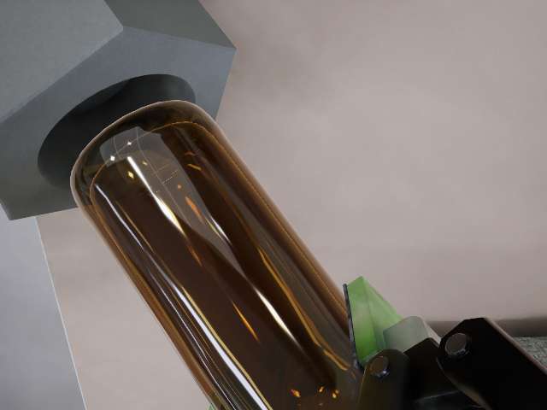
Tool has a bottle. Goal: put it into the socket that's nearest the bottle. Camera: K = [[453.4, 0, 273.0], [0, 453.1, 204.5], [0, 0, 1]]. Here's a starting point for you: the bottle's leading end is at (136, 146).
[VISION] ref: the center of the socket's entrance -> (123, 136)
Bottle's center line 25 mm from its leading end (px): (177, 202)
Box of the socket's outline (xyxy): [37, 74, 195, 189]
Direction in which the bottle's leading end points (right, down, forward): [-0.59, -0.79, 0.16]
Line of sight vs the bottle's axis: 65°
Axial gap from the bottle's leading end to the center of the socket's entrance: 2.4 mm
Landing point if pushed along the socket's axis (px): (133, 140)
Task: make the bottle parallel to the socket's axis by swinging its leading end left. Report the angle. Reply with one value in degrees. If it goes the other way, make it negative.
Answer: -1
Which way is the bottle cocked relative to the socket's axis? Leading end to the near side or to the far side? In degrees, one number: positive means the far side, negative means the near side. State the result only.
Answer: -2
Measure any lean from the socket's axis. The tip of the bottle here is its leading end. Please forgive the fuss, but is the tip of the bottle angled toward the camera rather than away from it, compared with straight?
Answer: Yes
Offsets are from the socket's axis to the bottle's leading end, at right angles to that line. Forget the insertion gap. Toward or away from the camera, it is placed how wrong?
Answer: Too far away from the camera
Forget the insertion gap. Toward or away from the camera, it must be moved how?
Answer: Toward the camera
